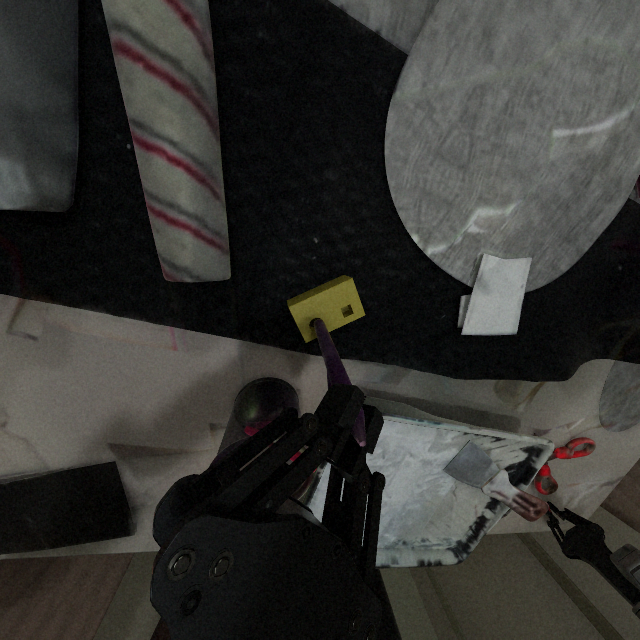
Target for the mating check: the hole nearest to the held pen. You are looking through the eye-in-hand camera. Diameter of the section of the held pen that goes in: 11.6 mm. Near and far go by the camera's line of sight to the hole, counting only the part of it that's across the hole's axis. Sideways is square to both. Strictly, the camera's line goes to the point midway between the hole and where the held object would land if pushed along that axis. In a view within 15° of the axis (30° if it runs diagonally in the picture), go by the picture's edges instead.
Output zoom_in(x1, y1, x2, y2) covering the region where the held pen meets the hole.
zoom_in(250, 270, 350, 370)
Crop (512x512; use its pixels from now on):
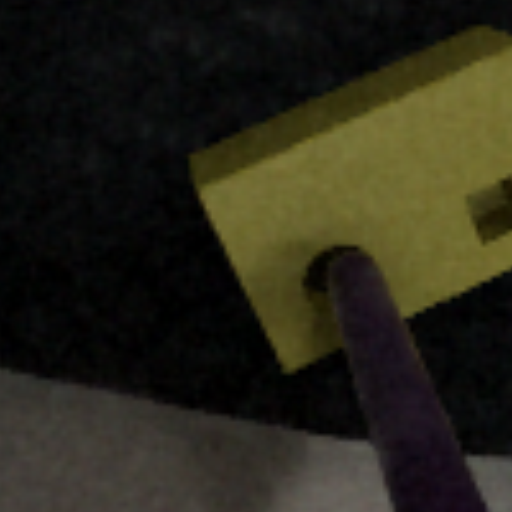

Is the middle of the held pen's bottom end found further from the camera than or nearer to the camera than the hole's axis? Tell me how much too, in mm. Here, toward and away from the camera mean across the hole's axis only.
nearer, 1.2 mm

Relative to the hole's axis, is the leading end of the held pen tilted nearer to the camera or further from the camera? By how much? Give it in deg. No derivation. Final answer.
0°

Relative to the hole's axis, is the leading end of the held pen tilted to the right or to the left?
right

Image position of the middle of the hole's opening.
(342, 282)

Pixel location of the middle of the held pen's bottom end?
(352, 273)

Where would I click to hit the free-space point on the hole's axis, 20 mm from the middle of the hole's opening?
(361, 317)

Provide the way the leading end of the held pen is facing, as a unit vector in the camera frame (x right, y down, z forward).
[-0.12, -0.34, 0.93]

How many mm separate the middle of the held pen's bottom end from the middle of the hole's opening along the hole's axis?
Can't tell exactly at this size: probably 0 to 7 mm. A closer look would help.

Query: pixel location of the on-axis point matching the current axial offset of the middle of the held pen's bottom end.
(343, 284)

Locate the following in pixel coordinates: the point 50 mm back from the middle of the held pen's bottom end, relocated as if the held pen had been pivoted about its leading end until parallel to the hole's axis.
(410, 373)

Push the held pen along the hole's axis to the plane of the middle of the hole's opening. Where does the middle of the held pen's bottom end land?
(351, 271)
